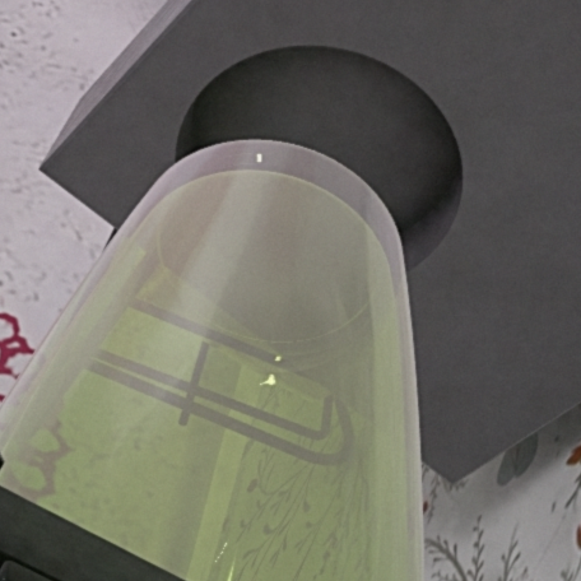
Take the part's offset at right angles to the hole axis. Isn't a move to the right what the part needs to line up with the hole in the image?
Yes
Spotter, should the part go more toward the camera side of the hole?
Yes
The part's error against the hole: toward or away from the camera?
Away
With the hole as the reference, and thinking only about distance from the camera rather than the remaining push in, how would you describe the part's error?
Further from the camera than the target
